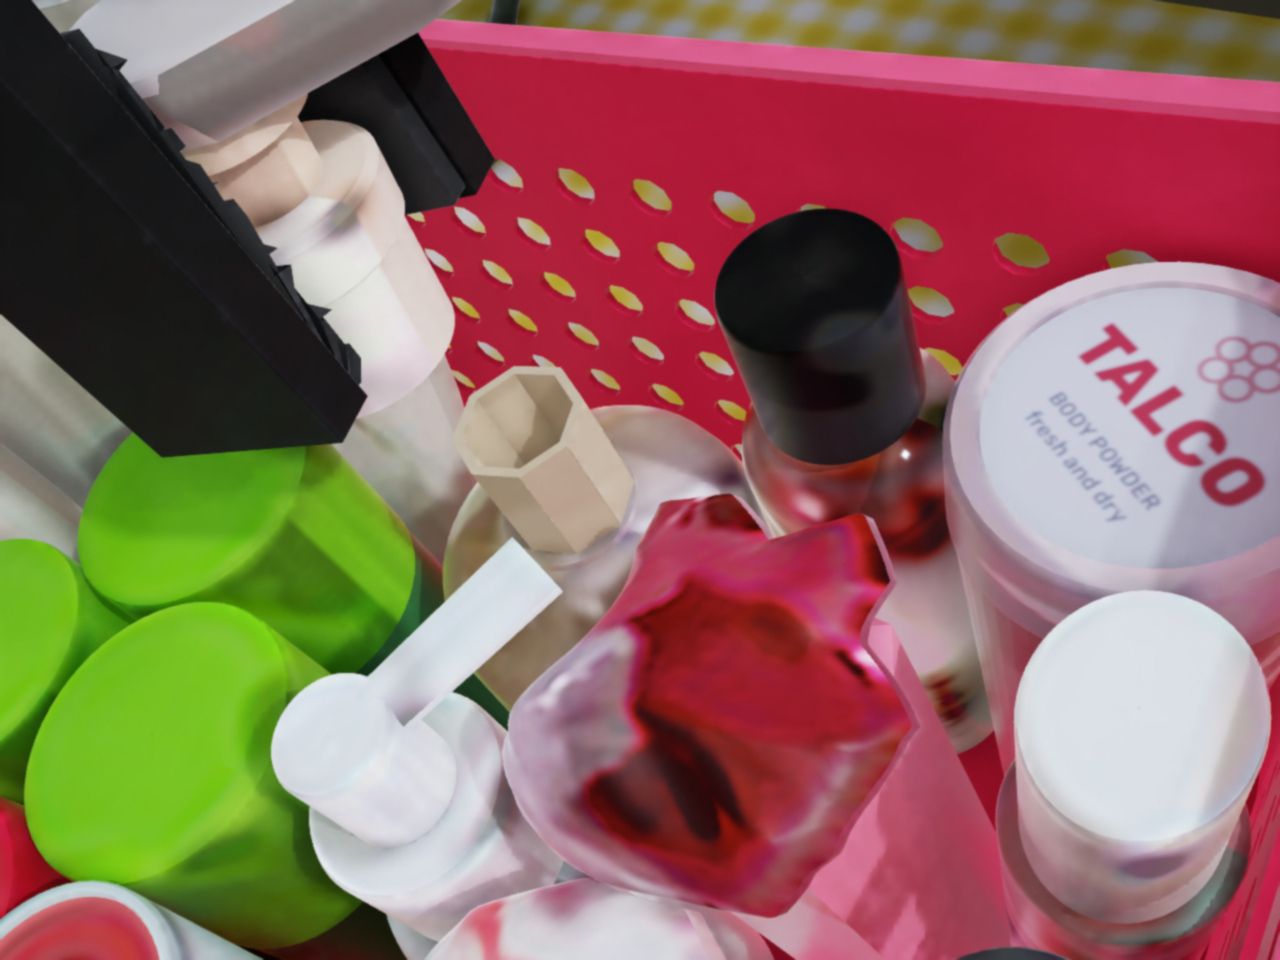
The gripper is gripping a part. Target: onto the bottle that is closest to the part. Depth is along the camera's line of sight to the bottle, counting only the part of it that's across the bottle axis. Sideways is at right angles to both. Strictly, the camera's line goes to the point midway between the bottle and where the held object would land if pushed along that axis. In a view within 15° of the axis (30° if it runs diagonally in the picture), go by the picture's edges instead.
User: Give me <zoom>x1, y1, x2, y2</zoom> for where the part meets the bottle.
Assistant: <zoom>0, 0, 780, 780</zoom>
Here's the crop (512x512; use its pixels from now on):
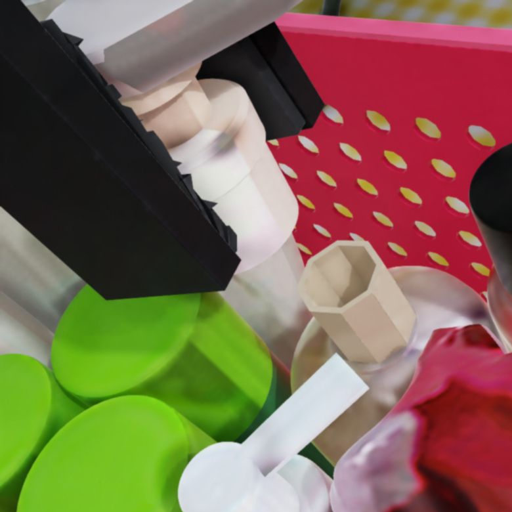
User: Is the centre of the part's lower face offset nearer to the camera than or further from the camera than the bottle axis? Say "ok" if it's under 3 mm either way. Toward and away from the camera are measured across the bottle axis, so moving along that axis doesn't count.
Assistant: ok
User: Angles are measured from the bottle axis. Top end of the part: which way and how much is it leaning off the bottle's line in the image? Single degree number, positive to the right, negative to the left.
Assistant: 3°
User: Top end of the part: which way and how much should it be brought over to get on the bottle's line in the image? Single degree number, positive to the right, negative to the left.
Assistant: -3°
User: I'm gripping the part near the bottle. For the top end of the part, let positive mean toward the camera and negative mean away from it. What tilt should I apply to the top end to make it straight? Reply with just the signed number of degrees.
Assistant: 4
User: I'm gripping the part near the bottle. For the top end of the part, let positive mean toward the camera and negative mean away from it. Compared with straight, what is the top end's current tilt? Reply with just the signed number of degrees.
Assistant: -4
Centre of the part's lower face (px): [240, 228]
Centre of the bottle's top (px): [339, 275]
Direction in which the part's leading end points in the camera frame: [0.31, 0.60, 0.73]
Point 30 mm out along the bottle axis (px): [275, 184]
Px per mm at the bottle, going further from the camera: 3.4
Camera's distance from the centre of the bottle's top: 18.4 cm
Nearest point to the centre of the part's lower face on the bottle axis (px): [282, 194]
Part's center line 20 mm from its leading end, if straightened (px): [182, 156]
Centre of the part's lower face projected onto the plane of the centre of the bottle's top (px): [303, 306]
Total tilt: 5°
